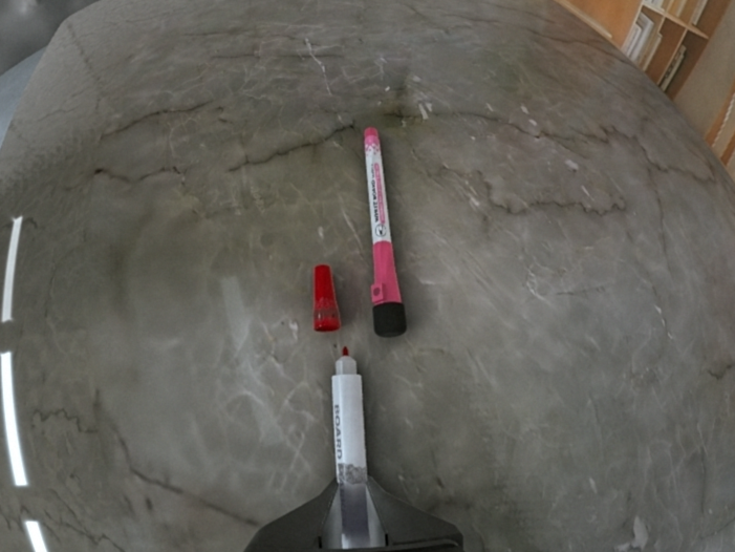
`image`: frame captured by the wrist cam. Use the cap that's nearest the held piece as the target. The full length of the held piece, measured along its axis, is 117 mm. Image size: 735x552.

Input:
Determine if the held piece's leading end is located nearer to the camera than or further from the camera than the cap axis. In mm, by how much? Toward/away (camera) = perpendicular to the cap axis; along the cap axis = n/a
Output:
nearer, 1.9 mm

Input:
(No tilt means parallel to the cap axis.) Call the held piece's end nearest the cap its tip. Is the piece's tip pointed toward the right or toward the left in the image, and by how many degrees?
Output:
Toward the right, 4°

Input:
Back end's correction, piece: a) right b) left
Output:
a

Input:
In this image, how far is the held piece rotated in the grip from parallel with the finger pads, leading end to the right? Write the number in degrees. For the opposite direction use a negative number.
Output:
0

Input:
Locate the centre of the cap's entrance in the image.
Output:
(327, 328)

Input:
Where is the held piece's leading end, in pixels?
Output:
(345, 346)

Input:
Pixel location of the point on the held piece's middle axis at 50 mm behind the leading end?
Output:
(350, 447)

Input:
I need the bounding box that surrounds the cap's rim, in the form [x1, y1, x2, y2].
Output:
[315, 325, 339, 332]

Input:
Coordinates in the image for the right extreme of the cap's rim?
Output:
(339, 327)

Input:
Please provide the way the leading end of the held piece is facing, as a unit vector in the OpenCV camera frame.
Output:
[-0.07, -0.89, 0.45]

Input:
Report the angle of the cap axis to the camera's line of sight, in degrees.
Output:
76°

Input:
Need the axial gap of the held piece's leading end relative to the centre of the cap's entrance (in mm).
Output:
10.0 mm

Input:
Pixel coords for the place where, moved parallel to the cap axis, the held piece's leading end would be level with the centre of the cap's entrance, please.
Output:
(343, 326)
